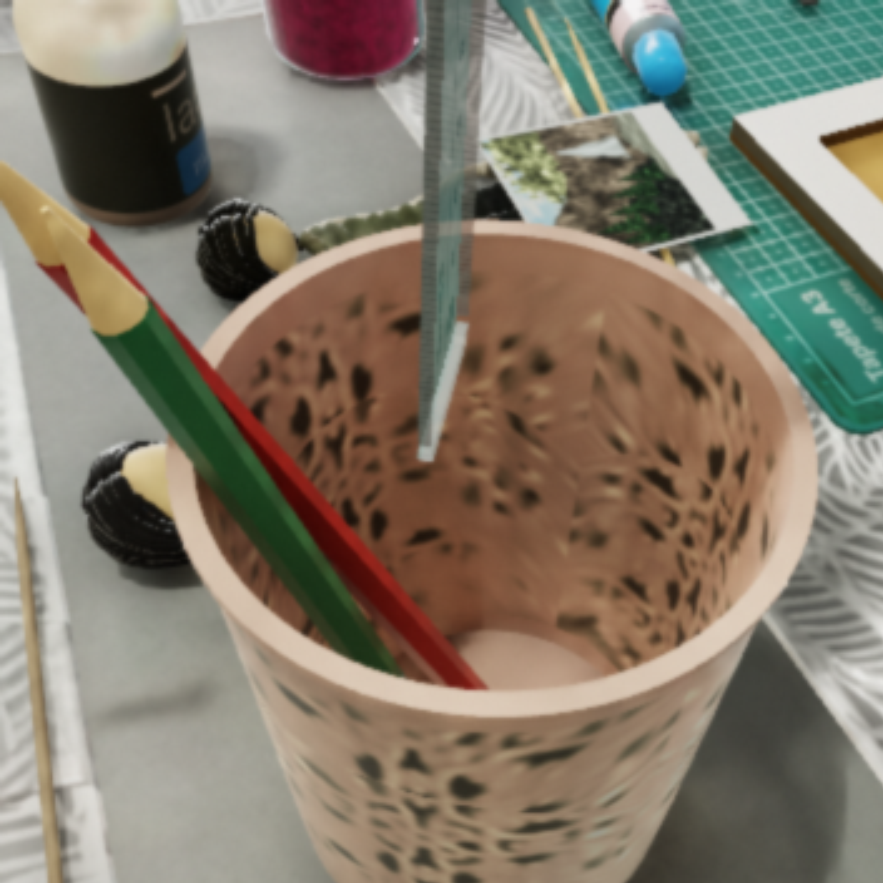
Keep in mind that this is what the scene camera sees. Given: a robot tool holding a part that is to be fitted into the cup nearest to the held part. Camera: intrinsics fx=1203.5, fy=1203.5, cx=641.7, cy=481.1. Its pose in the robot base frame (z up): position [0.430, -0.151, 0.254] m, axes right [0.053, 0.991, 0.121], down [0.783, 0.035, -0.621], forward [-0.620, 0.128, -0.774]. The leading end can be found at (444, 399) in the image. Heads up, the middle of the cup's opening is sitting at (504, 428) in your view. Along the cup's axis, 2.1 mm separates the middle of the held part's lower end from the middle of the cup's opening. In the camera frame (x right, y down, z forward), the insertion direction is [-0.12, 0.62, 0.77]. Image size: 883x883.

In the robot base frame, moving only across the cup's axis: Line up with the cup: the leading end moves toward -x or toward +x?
+x
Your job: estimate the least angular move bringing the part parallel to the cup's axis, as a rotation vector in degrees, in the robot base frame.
[2, 6, 0]
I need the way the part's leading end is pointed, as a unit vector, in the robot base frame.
[0.11, -0.03, -0.99]
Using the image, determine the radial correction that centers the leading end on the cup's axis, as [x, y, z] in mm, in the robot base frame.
[3.2, 8.8, 0.0]
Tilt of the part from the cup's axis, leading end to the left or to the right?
Left
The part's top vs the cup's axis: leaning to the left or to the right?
Right
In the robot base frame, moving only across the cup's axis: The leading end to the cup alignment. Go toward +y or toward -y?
+y
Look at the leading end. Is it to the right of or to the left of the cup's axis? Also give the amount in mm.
8.7 mm left
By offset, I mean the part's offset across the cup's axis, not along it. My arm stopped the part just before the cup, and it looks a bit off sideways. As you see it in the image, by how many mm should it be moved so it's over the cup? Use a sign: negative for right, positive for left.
-8.7 mm
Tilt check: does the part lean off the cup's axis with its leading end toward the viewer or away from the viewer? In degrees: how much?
6 deg toward
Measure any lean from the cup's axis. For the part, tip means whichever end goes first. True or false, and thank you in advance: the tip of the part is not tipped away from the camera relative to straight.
True
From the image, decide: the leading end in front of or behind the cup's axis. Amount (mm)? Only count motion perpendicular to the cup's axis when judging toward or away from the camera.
3.4 mm behind
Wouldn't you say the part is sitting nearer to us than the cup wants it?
No
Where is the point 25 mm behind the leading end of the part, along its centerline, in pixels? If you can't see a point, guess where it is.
(449, 255)
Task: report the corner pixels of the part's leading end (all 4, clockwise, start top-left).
(455, 338), (467, 340), (431, 468), (418, 466)
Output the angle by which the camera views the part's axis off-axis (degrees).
49
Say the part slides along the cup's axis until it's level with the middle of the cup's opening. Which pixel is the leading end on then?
(444, 409)
